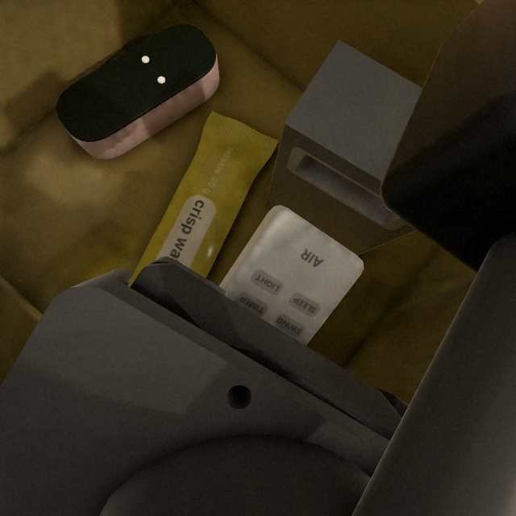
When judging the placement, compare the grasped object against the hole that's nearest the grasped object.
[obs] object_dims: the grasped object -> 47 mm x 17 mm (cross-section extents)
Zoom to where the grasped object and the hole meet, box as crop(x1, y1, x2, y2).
crop(190, 140, 490, 440)
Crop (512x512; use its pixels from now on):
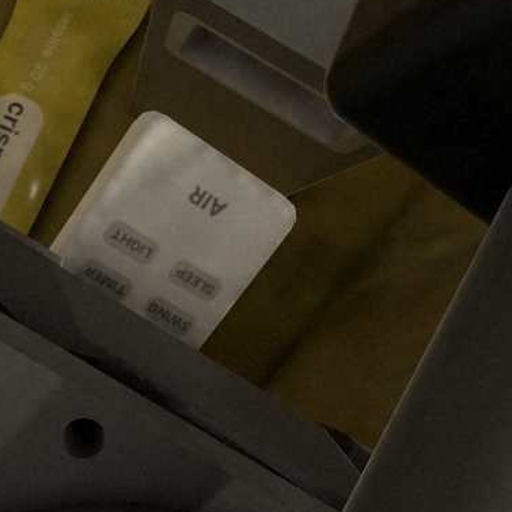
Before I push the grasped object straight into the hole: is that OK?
No. Swing the grasped object's back end 5° right and 19° towards the camera, pivoting on its leading end. Turn it 16° counterclockwise, as seen from its back end. Then guide it straight in.
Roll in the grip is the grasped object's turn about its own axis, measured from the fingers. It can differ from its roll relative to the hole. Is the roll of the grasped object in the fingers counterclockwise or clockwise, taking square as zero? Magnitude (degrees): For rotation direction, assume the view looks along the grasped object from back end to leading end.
6° clockwise
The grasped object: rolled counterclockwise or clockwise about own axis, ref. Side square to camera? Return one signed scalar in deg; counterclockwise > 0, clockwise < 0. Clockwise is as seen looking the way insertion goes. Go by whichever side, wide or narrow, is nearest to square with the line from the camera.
-21
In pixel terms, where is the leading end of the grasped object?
(225, 156)
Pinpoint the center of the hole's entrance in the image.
(265, 87)
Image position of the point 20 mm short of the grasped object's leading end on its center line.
(179, 219)
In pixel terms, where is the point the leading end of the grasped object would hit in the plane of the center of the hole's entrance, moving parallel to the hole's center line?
(266, 87)
